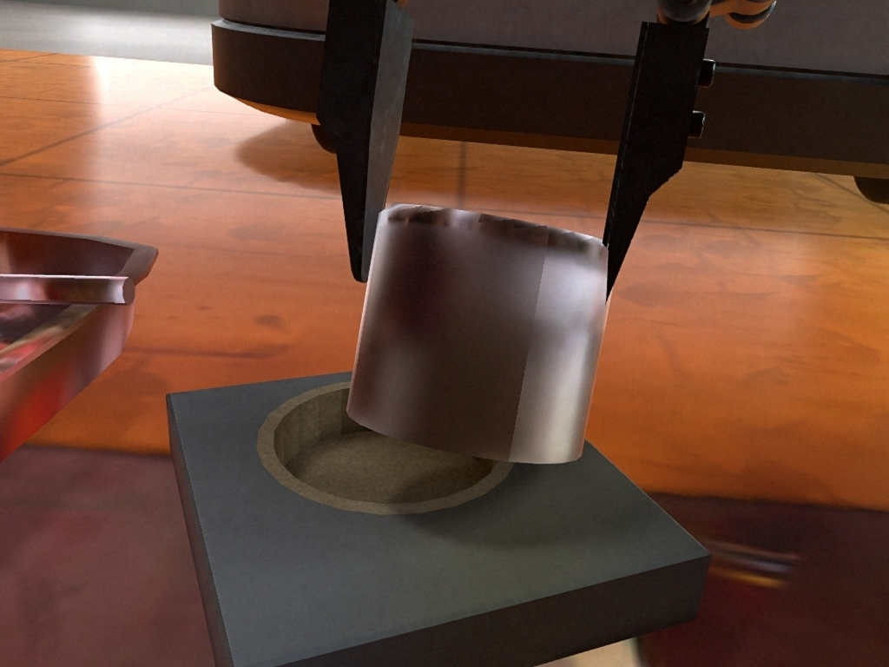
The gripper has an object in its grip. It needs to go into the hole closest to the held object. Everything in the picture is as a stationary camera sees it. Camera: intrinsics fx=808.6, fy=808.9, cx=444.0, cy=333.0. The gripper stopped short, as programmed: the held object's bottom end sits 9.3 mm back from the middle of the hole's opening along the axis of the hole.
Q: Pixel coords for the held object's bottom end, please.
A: (463, 429)
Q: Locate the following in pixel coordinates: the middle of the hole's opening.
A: (388, 437)
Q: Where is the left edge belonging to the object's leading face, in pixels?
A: (346, 409)
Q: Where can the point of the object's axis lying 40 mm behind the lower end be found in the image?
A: (495, 252)
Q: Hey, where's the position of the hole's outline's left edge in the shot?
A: (274, 430)
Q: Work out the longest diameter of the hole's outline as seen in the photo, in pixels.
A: 229 px
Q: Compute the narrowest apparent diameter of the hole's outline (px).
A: 118 px
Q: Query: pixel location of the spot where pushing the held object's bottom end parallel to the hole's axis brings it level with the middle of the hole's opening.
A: (460, 465)
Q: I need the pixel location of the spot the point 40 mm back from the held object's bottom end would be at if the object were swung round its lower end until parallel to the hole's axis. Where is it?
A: (477, 259)
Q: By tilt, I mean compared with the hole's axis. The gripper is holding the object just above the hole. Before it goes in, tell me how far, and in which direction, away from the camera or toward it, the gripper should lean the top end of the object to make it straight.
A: 19 degrees, toward the camera
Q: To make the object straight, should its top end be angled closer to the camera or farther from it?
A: It should be angled closer to the camera.
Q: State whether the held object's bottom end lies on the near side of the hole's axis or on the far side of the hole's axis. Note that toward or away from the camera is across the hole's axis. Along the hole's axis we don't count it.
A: near side
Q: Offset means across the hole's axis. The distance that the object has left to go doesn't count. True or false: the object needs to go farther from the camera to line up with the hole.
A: True
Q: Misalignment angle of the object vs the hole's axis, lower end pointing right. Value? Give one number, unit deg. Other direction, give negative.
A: -6
